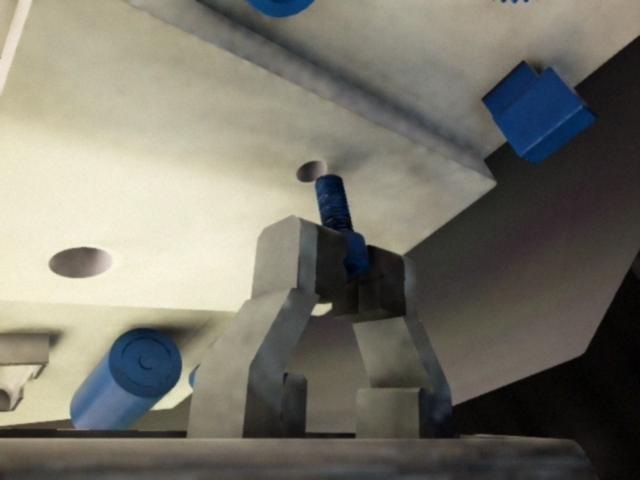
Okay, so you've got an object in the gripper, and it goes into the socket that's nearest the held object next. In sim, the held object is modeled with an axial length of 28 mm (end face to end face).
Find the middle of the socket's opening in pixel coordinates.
(311, 172)
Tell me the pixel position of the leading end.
(328, 182)
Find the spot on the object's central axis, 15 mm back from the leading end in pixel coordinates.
(337, 226)
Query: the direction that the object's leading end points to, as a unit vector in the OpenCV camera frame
[-0.15, -0.85, 0.50]
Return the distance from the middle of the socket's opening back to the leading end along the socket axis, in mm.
5.2
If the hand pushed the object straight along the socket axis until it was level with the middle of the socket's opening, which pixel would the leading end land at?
(322, 168)
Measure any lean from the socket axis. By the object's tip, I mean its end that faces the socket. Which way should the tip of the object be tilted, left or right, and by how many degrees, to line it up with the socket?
Left, 9 degrees
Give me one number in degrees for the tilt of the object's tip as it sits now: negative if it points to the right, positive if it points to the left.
-9°
